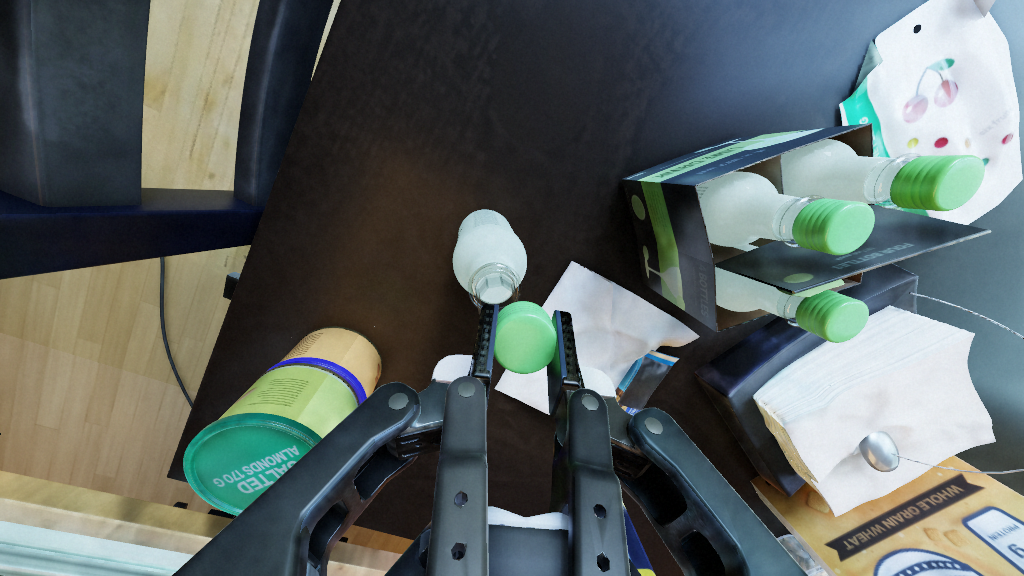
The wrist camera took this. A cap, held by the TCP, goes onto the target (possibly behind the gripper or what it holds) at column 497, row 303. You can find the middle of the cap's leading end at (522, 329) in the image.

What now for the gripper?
Swing the cap's tail end 4° right and 9° away from the camera, pivoting on its leading end. Move the cap 8.0 mm left and 8.0 mm towards the camera. Then guide it straight on.
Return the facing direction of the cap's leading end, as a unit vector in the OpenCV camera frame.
[-0.02, -0.21, 0.98]
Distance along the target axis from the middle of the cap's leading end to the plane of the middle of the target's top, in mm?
14.7 mm
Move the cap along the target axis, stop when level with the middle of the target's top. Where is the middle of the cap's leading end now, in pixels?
(518, 314)
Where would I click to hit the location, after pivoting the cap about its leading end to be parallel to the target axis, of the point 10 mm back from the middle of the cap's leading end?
(526, 340)
